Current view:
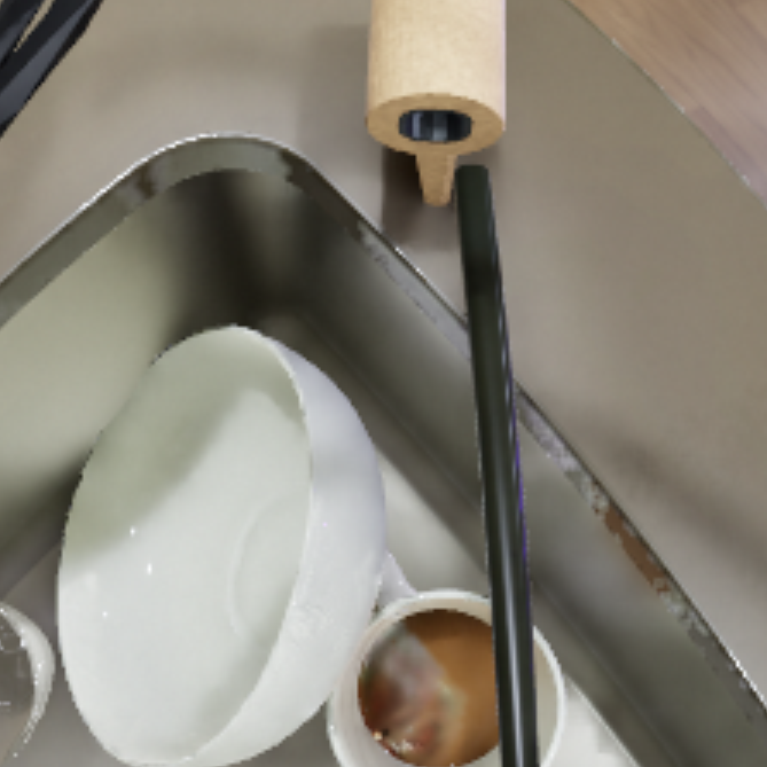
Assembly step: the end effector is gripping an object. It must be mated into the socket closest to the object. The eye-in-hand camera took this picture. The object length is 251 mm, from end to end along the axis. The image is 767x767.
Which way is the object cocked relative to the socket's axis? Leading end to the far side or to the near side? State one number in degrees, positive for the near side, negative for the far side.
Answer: -13
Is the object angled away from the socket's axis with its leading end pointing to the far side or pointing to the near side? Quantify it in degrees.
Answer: Far side, 13°
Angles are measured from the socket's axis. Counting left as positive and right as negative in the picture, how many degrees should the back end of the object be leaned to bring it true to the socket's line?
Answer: 5°
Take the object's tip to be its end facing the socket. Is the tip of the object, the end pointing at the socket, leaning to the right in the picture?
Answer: No
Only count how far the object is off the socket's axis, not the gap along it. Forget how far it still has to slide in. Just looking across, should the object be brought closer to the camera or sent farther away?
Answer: closer
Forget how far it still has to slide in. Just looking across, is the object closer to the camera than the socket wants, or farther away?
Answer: farther away
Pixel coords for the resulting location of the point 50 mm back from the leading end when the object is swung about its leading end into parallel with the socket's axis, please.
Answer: [466, 384]
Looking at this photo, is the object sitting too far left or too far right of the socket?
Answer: It's sitting too far right.
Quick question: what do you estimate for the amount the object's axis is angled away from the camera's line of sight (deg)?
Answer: 50°
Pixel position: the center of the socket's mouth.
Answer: [435, 126]
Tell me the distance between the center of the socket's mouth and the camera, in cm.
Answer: 20.7 cm
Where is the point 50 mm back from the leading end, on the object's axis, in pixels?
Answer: [491, 364]
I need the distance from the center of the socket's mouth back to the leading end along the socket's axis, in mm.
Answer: 7.0 mm
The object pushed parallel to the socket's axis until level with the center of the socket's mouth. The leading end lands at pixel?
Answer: [470, 145]
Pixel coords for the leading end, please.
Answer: [470, 172]
